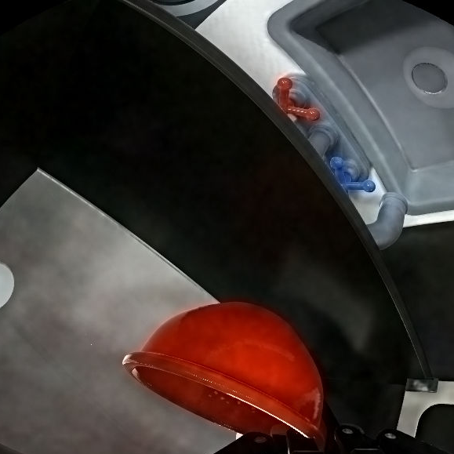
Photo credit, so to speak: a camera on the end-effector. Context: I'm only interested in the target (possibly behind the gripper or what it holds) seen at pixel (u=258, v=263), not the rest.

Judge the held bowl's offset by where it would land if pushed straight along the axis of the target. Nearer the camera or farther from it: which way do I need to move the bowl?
Nearer the camera.
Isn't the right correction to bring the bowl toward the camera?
Yes
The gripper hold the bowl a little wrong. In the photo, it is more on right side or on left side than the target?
Right side
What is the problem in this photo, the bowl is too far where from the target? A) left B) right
B
